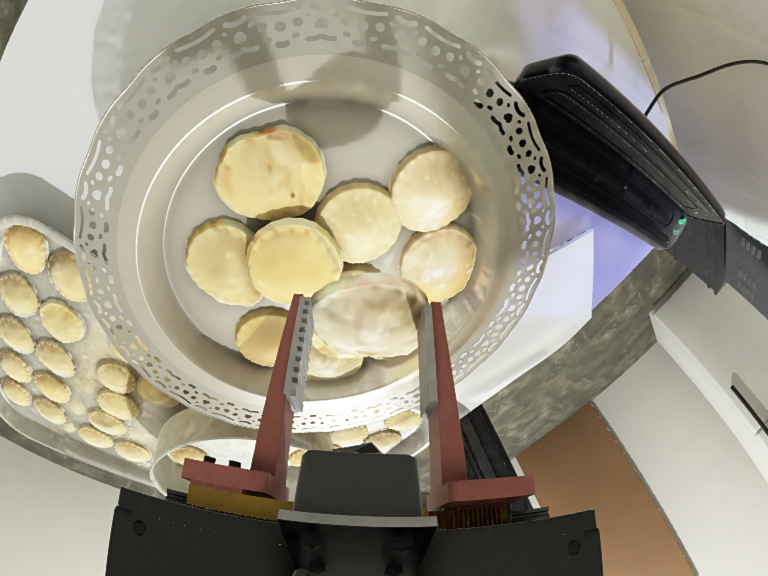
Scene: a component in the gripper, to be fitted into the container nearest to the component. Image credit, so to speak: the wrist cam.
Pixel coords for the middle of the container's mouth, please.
[323, 280]
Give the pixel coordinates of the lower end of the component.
[373, 319]
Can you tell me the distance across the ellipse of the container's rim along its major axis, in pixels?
362 px
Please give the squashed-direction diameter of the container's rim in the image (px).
314 px
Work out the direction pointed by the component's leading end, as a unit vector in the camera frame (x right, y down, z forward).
[0.00, -0.75, 0.66]
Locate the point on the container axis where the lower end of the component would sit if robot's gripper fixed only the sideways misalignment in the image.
[335, 348]
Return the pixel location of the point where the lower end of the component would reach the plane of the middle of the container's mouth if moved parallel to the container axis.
[352, 255]
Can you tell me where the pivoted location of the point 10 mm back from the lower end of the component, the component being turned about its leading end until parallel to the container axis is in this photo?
[378, 335]
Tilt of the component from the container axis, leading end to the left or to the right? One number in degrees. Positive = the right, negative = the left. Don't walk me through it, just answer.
+15
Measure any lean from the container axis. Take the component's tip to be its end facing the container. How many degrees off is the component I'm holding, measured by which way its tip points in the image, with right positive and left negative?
15°
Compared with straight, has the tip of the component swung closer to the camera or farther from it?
closer
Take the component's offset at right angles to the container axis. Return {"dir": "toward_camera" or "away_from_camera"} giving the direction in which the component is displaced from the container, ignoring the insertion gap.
{"dir": "toward_camera"}
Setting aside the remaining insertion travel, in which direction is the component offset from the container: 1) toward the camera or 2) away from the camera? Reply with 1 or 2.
1
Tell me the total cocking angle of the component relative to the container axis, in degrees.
18°
